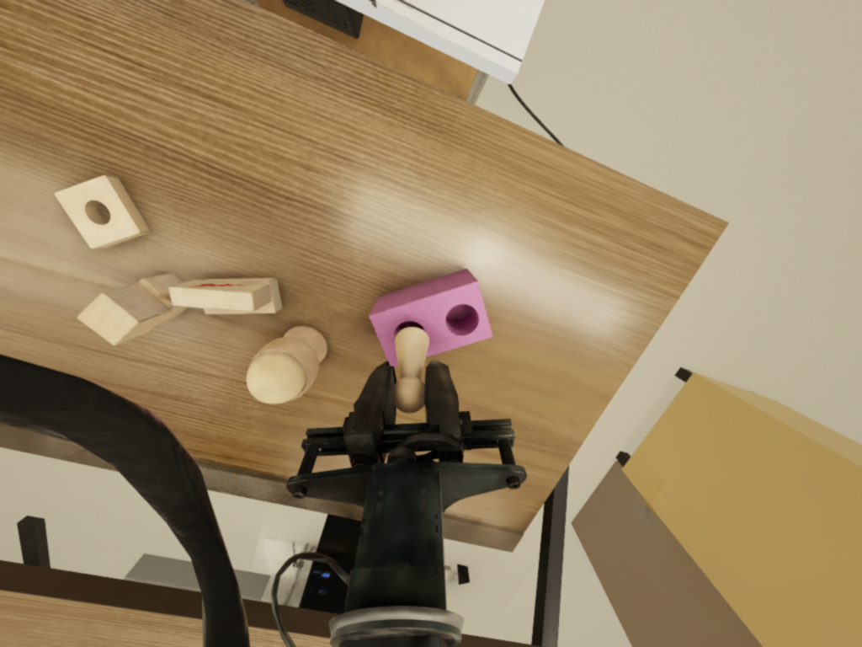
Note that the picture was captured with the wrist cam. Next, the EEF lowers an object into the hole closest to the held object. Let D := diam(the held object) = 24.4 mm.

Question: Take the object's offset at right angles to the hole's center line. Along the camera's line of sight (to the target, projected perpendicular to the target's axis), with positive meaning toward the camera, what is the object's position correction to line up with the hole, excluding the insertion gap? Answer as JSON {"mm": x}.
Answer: {"mm": -3.8}

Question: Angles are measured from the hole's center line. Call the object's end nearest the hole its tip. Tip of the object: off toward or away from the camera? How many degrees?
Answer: Toward, 14°

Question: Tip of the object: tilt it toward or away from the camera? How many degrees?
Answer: Away, 14°

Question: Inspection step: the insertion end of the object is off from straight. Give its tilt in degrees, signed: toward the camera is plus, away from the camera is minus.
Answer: 14°

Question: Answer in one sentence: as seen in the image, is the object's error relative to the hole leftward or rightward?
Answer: Its error is rightward.

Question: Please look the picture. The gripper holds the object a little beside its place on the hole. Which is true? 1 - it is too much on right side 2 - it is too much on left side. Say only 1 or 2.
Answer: 1
